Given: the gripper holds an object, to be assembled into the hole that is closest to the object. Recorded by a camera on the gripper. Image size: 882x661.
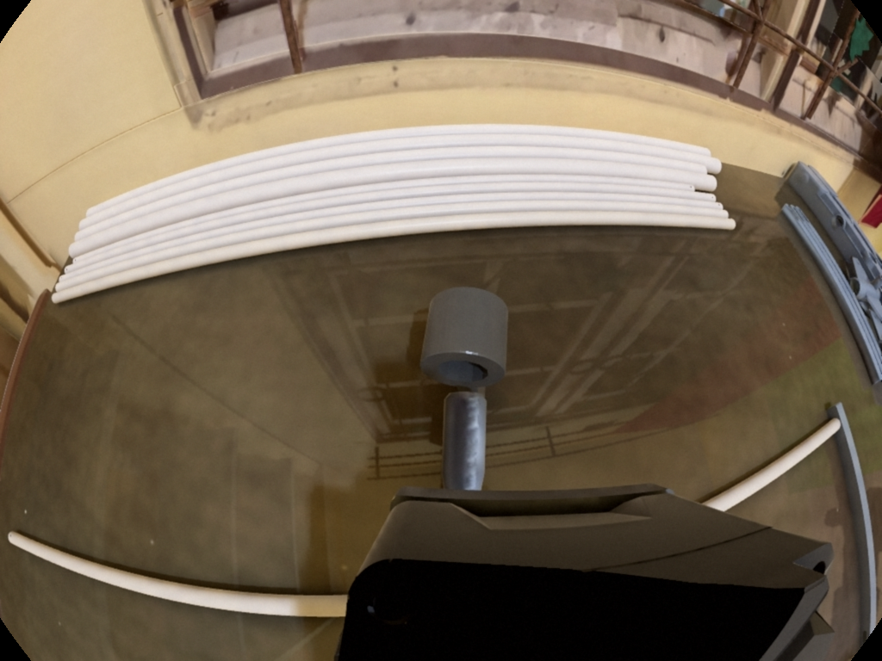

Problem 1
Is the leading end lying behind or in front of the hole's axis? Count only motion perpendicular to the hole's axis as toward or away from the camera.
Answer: Behind
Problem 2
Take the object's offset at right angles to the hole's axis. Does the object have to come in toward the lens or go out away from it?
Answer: in
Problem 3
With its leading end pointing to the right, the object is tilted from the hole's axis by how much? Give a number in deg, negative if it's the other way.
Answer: -5
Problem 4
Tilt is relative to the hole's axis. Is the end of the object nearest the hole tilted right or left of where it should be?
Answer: left
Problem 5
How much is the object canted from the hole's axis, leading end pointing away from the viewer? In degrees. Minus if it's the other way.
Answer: -13
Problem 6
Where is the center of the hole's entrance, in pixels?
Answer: [462, 371]
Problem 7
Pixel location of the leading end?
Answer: [465, 393]
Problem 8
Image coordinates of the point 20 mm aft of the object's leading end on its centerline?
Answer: [464, 443]
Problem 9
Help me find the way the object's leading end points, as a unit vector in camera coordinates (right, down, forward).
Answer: [0.03, -0.95, 0.30]
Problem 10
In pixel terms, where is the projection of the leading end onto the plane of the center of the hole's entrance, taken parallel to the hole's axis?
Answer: [467, 374]
